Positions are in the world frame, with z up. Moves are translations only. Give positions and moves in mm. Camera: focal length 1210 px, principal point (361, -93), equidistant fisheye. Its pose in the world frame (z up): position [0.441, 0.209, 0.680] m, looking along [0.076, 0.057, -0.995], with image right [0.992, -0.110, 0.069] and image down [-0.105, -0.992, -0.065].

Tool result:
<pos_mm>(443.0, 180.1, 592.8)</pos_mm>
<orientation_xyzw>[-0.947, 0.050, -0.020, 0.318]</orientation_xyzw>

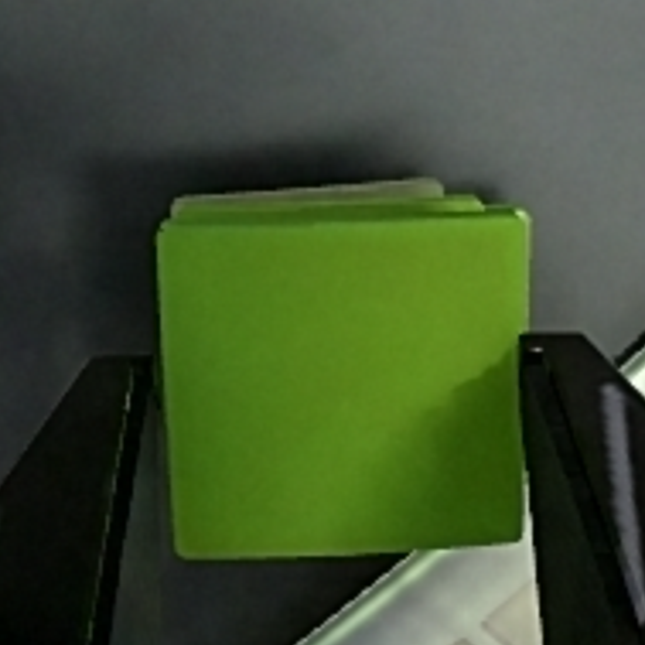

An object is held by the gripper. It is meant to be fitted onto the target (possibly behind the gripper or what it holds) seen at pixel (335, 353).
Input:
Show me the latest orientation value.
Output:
[-0.947, 0.050, -0.020, 0.318]
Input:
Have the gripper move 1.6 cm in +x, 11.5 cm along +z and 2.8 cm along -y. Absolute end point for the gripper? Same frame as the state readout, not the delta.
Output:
(459.0, 152.1, 707.8)
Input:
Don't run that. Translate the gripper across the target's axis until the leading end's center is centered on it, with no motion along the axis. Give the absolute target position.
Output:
(442.8, 178.1, 592.8)
